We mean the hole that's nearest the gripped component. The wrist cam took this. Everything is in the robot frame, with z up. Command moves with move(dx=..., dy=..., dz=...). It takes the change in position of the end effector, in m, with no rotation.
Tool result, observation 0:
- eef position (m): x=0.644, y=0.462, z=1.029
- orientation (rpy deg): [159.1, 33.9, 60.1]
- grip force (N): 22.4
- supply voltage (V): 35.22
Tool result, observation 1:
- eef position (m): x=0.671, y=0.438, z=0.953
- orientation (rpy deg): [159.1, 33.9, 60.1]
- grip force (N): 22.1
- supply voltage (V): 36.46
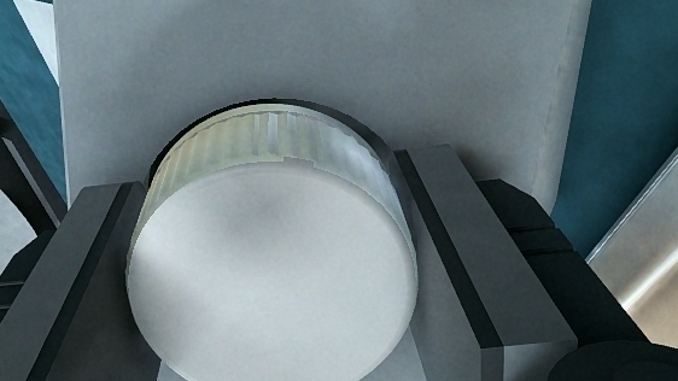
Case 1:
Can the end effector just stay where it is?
move(dx=0.000, dy=0.000, dz=0.000)

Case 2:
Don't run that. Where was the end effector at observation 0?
x=0.644, y=0.462, z=1.029
